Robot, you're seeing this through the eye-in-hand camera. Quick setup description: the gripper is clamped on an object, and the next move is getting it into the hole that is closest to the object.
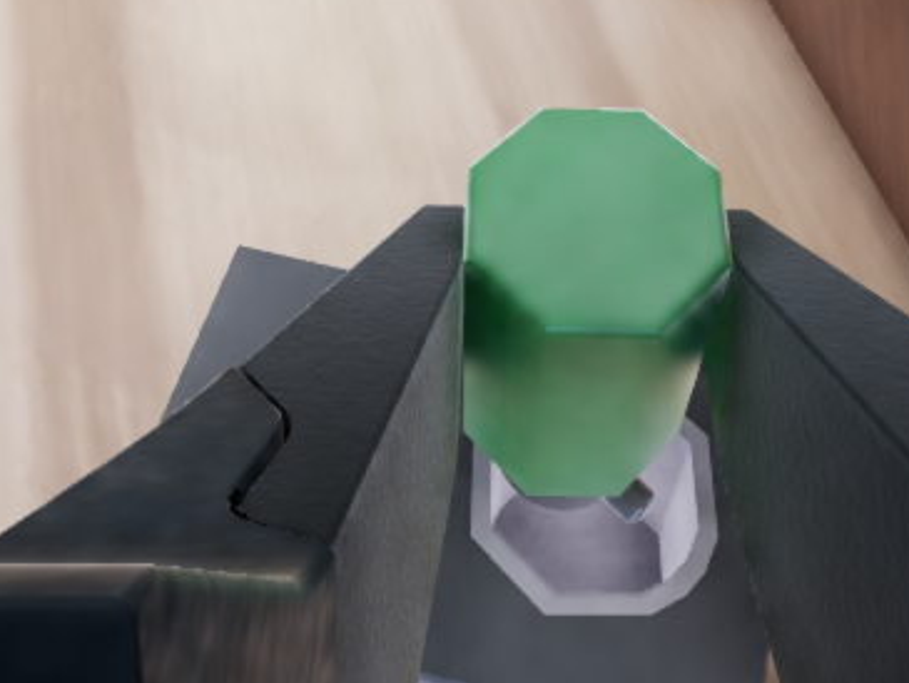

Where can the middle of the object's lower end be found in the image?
(561, 447)
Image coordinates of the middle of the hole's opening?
(593, 484)
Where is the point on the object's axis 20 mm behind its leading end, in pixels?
(574, 363)
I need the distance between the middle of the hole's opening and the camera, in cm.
13.8 cm
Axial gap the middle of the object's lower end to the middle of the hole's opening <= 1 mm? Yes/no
yes
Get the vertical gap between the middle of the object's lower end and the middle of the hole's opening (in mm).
0.6 mm
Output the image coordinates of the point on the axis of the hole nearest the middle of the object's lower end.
(593, 482)
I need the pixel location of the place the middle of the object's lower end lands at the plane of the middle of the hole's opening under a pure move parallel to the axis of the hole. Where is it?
(560, 450)
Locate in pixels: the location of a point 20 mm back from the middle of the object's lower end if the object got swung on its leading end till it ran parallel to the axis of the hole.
(574, 360)
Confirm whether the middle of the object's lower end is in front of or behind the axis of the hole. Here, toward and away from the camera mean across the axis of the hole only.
behind
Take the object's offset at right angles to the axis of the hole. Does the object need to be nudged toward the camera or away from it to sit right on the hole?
Toward it
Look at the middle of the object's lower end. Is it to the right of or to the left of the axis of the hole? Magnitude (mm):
left, 3.9 mm
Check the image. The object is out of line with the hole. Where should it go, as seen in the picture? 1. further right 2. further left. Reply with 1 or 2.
1
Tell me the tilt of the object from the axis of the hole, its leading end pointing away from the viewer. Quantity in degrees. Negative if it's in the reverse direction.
1
